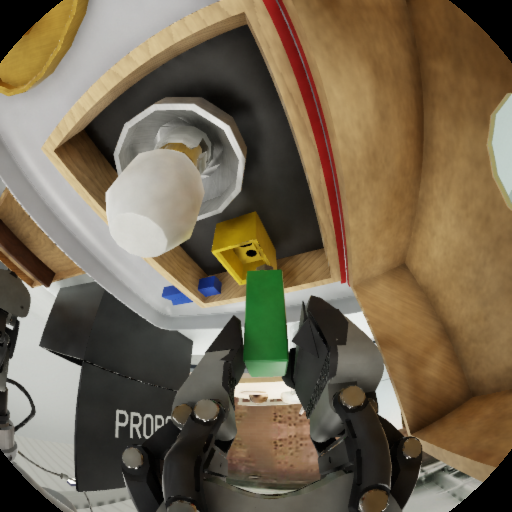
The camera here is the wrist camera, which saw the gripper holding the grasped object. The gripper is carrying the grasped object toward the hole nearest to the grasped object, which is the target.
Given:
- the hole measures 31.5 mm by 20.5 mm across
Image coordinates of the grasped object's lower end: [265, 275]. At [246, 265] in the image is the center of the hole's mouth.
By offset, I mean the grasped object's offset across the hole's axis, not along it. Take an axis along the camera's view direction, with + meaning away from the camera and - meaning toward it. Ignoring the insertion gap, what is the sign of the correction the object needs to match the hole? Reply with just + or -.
-
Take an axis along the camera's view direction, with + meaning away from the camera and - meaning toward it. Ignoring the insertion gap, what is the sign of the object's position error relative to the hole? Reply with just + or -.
+
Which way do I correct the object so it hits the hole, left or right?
left
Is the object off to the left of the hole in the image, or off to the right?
It's off to the right.
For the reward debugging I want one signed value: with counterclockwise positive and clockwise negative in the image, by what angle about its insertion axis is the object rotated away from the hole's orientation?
-17°
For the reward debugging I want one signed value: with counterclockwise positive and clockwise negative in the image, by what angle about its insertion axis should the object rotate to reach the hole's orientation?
17°
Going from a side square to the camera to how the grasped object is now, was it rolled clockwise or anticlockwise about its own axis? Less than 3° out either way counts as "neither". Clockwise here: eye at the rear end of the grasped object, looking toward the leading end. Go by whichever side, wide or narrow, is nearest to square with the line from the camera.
neither
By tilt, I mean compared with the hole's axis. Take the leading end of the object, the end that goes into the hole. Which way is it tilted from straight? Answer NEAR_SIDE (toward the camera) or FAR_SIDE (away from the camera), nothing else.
FAR_SIDE
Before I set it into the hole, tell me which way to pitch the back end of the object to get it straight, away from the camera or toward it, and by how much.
Away from the camera by 4°
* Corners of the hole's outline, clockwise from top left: [216, 253], [253, 243], [273, 276], [241, 283]
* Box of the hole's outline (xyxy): [216, 243, 273, 283]
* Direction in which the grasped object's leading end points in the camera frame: [0.01, -0.72, 0.69]
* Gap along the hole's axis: 0.50 cm
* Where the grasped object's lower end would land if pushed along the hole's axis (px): [265, 268]
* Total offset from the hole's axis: 1.15 cm
